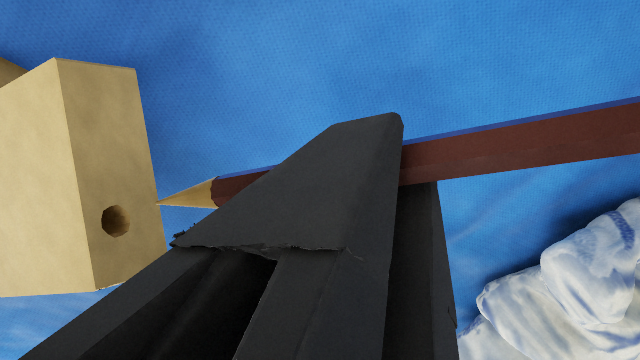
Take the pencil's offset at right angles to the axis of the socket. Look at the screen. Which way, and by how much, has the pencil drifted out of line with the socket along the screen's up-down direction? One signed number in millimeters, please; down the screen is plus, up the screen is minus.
-2 mm
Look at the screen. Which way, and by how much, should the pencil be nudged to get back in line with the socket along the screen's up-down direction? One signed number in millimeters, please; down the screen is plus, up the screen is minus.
+2 mm
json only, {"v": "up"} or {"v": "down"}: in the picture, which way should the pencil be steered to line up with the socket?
{"v": "down"}
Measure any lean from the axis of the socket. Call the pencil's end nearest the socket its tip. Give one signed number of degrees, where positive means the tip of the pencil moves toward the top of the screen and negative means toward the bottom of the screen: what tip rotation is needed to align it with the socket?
-2
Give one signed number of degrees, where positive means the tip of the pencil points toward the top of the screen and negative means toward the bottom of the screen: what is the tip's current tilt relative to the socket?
2
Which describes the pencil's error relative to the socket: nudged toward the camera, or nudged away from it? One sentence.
It's nudged toward the camera.
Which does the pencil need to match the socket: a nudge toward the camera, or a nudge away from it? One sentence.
It needs a nudge away from the camera.
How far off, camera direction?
1 mm too close to the camera.
